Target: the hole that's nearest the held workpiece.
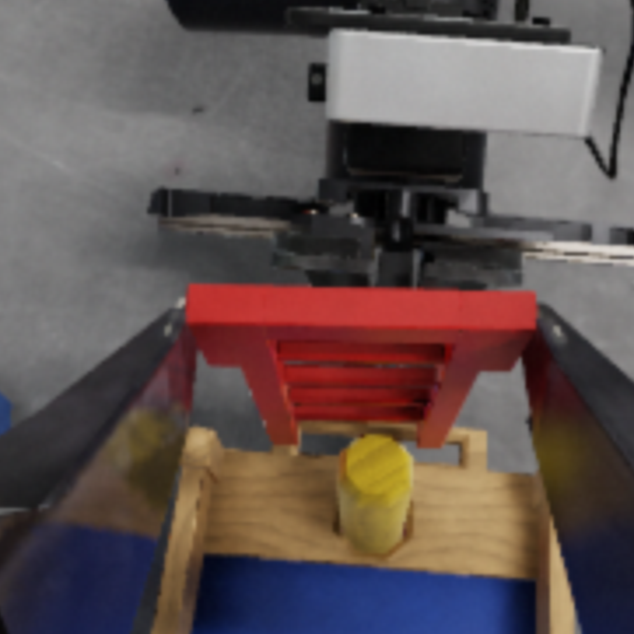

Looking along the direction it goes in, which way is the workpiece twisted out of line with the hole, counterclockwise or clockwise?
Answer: It's twisted 4° counterclockwise out of line.
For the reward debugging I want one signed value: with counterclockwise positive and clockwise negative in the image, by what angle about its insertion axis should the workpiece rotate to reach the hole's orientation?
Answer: -4°
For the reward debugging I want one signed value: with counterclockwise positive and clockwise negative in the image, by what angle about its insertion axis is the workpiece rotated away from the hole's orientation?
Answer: 4°
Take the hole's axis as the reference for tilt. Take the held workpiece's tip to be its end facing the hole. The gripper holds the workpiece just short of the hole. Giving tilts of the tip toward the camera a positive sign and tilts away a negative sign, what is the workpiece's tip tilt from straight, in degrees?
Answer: -5°
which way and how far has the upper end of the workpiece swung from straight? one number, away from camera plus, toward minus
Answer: -5°
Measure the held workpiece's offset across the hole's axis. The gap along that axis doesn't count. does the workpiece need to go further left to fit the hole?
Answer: no
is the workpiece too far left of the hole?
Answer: yes
